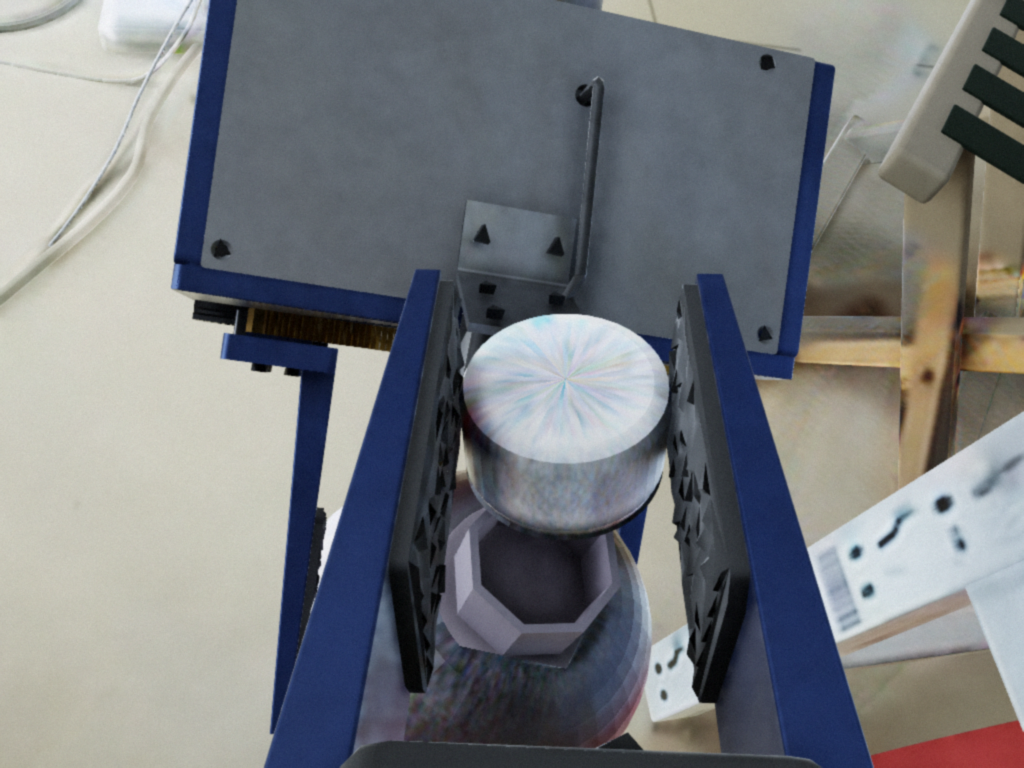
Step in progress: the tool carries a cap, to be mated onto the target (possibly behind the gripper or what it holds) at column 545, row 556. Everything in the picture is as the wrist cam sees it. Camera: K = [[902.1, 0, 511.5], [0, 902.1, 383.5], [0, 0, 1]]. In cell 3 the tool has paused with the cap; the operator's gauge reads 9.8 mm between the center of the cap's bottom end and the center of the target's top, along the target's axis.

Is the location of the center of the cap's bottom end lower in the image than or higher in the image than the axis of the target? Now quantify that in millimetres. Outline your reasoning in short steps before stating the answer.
Leading end at (564, 457), target at (545, 556)
Gap along the axis ≈ 9.8 mm
Pushed straight on, it lands at (548, 481)
Its miss has a component of 75.6 px up in the image
Scale that way ≈ 5.61 px/mm
Offset = 75.6 / 5.61 = 13.5 mm
Answer: 13.5 mm higher
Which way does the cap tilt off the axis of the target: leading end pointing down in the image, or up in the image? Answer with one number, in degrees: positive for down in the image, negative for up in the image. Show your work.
Leading end at (564, 457)
10 mm back along its center line: (564, 416)
If it were straight, that would be at (582, 429)
The difference has a component of 13.5 px up in the image
At about 5.79 px/mm, that's 13.5 / 5.79 = 2.3 mm
Its back end leans asin(2.3 / 10) = 13° that way, so its leading end points down in the image
Answer: 13
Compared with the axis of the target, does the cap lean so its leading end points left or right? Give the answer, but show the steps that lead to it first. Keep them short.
Leading end at (564, 457)
10 mm back along its center line: (564, 416)
If it were straight, that would be at (582, 429)
The difference has a component of 16.3 px left
At about 6.29 px/mm, that's 16.3 / 6.29 = 2.6 mm
Its back end leans asin(2.6 / 10) = 15° that way, so its leading end points right
Answer: Right
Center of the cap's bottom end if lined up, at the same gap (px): (561, 535)
